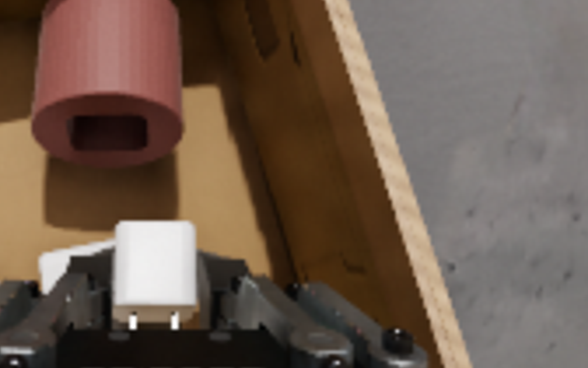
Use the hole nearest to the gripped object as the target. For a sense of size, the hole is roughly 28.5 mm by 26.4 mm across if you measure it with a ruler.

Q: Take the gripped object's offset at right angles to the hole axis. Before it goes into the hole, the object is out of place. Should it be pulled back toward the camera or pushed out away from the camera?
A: Pulled back
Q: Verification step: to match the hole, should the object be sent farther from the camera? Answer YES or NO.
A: NO
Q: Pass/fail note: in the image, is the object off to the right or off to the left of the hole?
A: Off to the right
